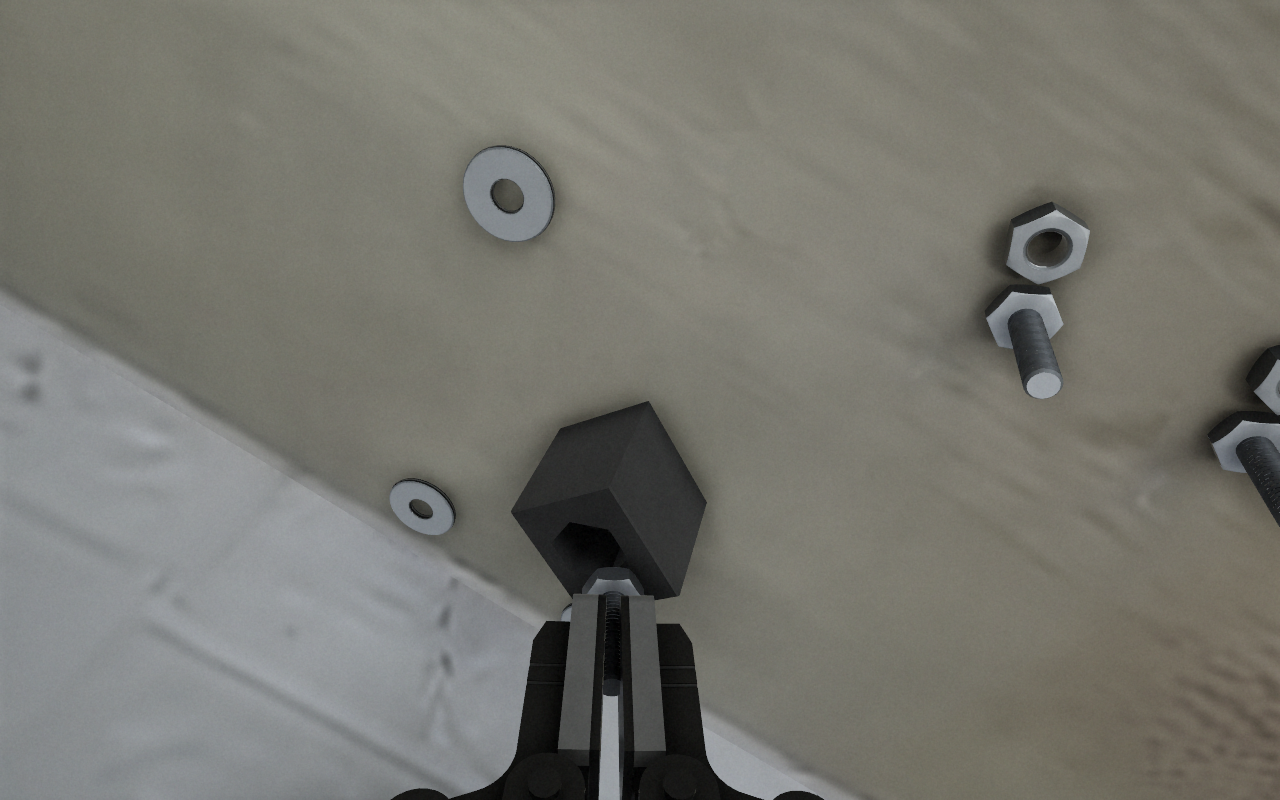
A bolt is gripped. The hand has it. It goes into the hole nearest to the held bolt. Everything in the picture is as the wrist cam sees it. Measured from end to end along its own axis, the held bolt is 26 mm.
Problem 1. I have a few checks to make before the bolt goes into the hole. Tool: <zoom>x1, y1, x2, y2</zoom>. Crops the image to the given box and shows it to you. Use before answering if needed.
<zoom>520, 520, 750, 750</zoom>
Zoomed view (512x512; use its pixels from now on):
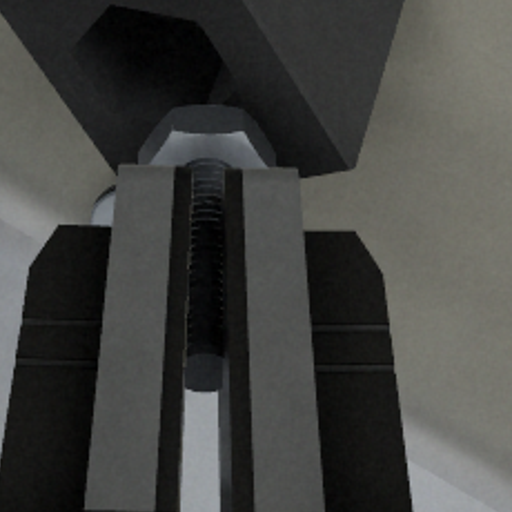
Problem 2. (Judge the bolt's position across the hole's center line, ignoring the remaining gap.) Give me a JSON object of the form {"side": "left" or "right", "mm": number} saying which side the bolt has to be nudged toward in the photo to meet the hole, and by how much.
{"side": "left", "mm": 7.9}
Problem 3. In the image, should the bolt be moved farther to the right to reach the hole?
No
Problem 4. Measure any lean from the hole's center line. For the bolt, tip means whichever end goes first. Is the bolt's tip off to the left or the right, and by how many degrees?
The left, 14.3°
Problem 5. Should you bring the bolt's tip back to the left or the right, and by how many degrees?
The right, 14.3°
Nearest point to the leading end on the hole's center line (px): (143, 91)
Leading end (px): (207, 148)
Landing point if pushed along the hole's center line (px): (216, 125)
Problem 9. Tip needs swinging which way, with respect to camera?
Toward the camera.
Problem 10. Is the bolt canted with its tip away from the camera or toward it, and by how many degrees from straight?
Tip away from the camera, 8.4°
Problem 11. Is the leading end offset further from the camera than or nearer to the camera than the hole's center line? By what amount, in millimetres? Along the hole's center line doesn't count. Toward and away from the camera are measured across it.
Further, 4.0 mm
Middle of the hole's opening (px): (153, 68)
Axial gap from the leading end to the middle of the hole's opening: 3.2 mm
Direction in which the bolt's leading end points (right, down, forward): [-0.02, -0.51, 0.86]
